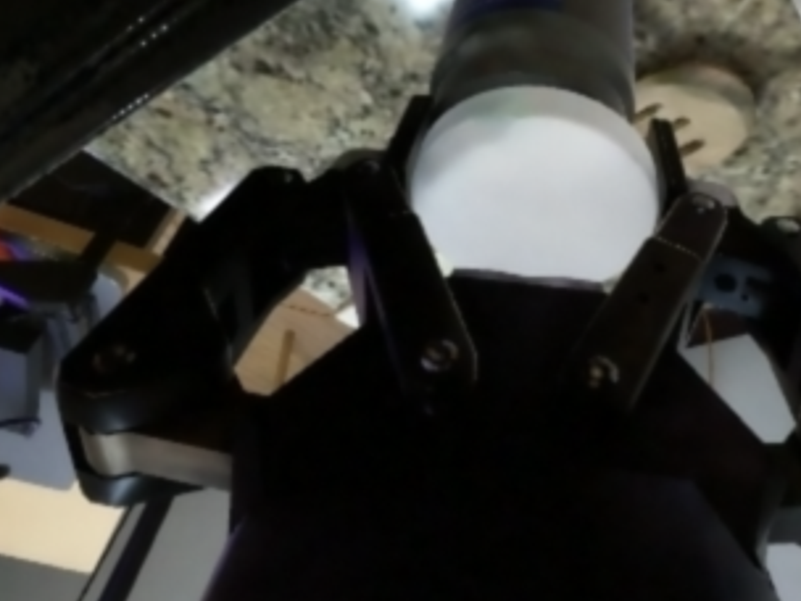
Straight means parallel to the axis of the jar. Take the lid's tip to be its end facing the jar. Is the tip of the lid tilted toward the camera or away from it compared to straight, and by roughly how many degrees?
Away from the camera, 7°
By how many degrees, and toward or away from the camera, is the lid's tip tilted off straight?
7 degrees, away from the camera.
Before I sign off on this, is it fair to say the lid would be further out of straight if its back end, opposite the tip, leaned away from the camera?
No
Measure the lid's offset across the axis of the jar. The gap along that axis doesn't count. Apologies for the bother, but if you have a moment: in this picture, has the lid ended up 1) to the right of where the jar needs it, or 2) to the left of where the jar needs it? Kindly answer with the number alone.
1
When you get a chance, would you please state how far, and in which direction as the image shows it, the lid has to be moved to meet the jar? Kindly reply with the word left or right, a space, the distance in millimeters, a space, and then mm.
left 4 mm
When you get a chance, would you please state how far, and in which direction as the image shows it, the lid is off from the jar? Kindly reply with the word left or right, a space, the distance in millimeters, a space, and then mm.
right 4 mm
